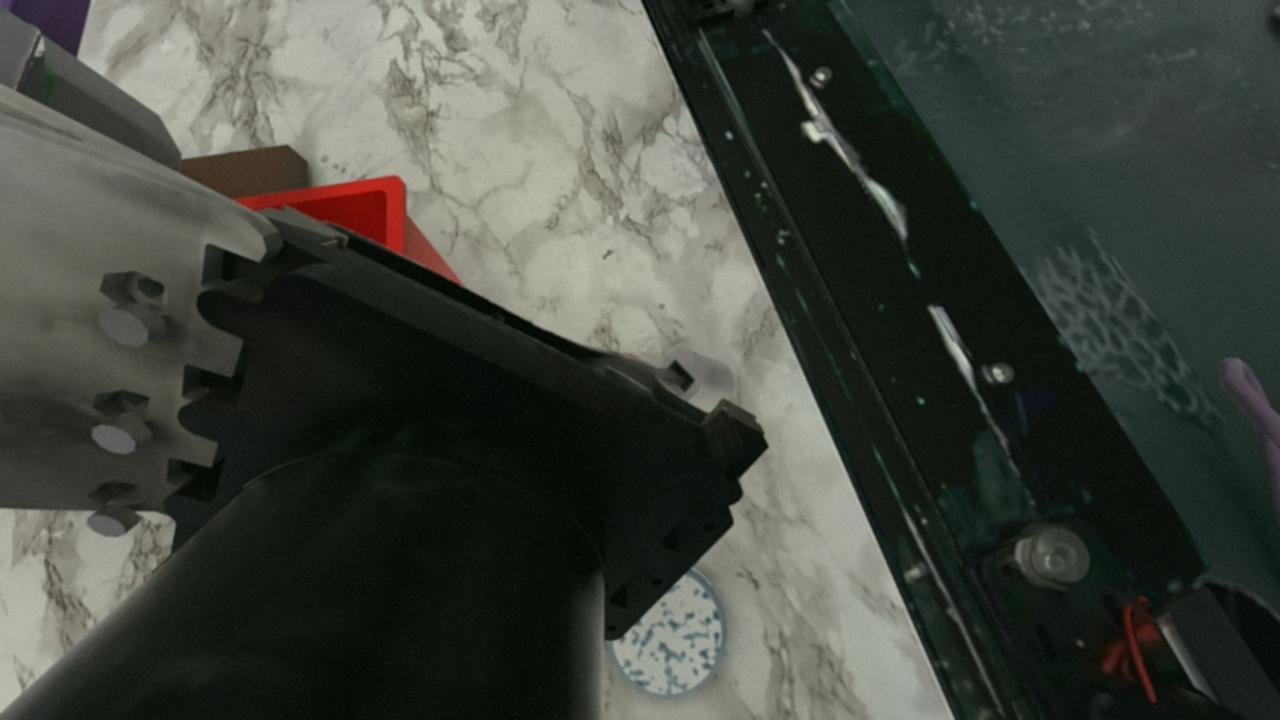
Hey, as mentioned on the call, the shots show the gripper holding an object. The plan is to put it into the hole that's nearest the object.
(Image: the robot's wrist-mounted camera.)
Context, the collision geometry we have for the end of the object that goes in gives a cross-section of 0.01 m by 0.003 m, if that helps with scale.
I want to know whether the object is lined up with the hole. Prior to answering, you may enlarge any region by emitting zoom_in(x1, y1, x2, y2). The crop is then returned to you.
zoom_in(630, 330, 730, 430)
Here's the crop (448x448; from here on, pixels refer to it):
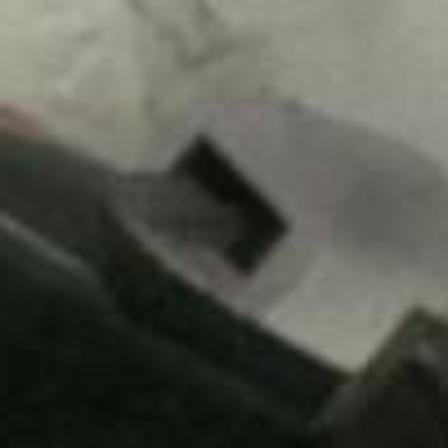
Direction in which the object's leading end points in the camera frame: [0.59, 0.03, 0.81]
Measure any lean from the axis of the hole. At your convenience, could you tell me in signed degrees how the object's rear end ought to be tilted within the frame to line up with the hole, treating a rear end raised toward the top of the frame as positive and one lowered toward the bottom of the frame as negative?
+8°
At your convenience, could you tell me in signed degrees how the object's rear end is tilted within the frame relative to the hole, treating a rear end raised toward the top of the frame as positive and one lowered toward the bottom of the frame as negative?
-8°
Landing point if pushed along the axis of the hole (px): (220, 210)
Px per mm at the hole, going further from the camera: 7.6
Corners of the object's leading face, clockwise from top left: (192, 175), (245, 228), (235, 242), (181, 189)
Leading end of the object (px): (213, 209)
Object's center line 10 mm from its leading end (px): (166, 209)
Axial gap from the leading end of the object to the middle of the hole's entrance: 1.5 mm
